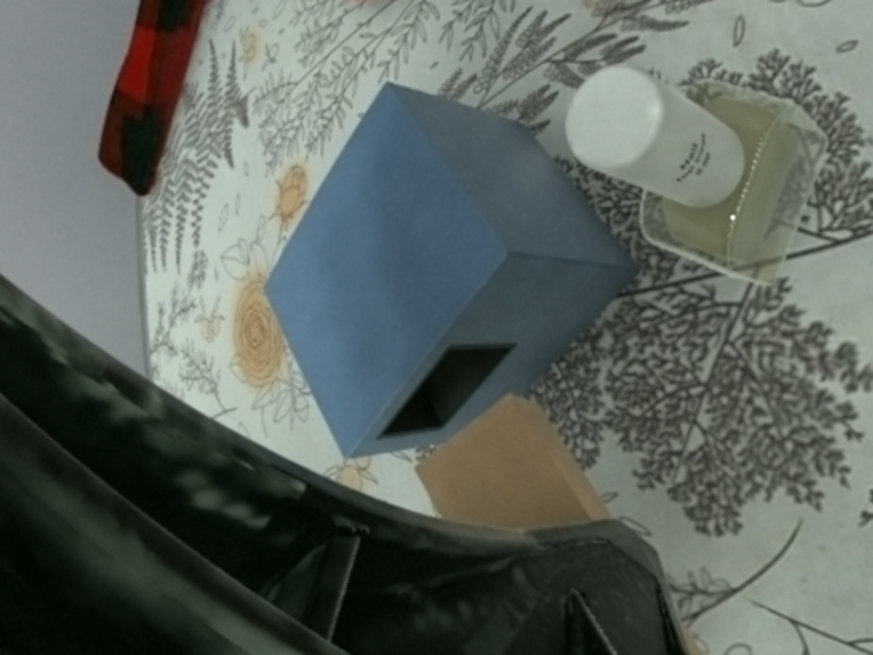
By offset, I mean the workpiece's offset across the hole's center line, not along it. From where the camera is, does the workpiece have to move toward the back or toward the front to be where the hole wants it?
back
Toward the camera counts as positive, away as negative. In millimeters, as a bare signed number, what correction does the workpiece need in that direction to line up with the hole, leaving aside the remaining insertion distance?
-12.4
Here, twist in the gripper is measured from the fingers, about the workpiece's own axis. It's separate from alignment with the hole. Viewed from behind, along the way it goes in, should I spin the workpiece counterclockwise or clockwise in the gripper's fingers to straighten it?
counterclockwise
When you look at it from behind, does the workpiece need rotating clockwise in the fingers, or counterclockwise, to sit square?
counterclockwise
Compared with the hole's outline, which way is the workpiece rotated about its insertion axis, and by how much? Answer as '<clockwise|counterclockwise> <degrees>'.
clockwise 21
